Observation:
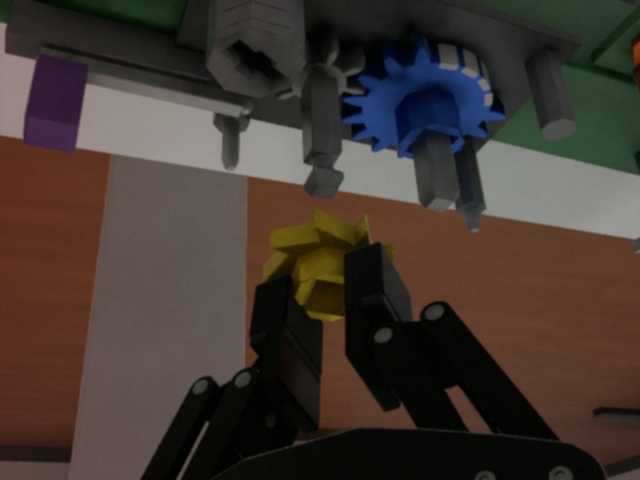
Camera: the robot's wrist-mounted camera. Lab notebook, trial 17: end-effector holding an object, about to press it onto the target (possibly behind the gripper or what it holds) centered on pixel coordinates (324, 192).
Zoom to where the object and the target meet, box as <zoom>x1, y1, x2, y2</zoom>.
<zoom>210, 130, 420, 340</zoom>
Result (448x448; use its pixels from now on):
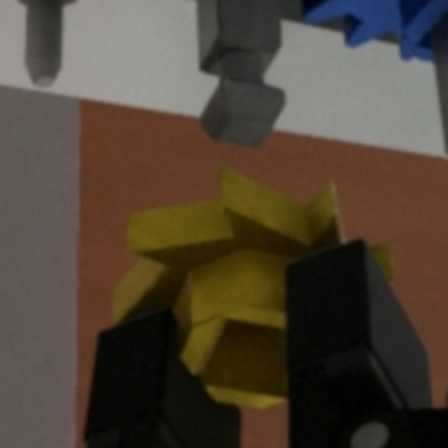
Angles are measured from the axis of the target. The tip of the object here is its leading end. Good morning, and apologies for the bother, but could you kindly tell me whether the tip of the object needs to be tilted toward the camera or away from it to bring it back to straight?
Toward
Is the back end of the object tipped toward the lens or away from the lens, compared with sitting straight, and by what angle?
Toward the lens, 15°
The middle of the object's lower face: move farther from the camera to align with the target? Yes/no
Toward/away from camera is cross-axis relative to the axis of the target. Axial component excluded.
No
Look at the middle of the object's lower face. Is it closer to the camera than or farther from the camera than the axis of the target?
Farther
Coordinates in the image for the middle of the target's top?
(244, 133)
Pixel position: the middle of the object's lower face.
(249, 263)
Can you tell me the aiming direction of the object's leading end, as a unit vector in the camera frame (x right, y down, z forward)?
[-0.03, -0.71, 0.70]
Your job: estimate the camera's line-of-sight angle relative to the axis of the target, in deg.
57
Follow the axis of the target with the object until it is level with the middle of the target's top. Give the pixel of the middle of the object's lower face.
(244, 155)
